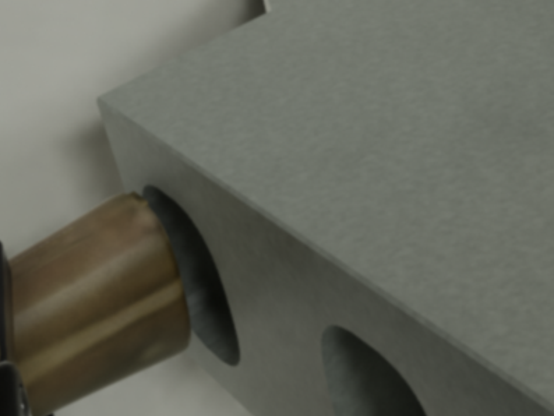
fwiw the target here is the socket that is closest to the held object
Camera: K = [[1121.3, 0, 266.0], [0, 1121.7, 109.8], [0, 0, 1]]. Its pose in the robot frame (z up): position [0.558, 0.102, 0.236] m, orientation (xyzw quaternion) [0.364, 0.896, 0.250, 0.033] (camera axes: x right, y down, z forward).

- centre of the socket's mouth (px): (190, 277)
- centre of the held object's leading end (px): (160, 269)
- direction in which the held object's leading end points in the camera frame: [0.80, -0.37, 0.46]
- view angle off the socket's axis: 73°
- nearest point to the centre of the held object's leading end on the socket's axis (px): (171, 288)
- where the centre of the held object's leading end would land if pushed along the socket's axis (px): (179, 258)

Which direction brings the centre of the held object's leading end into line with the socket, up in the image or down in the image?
down

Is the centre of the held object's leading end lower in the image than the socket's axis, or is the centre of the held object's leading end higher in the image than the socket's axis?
higher

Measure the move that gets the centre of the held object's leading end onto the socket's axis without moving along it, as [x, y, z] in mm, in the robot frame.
[0.6, 3.3, 2.2]

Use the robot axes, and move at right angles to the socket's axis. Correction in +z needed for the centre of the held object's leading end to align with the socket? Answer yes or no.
yes

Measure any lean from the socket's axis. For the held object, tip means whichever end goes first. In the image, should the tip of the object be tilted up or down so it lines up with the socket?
up

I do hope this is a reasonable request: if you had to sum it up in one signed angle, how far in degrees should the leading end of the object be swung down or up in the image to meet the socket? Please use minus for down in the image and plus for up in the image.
+3°

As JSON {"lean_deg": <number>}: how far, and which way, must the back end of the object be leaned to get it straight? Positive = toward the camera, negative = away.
{"lean_deg": -3}

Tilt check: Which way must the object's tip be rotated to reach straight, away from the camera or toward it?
The tip must be rotated 3° toward the camera.

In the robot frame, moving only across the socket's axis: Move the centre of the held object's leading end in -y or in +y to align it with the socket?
+y

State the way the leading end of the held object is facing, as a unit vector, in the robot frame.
[-0.72, 0.51, -0.48]
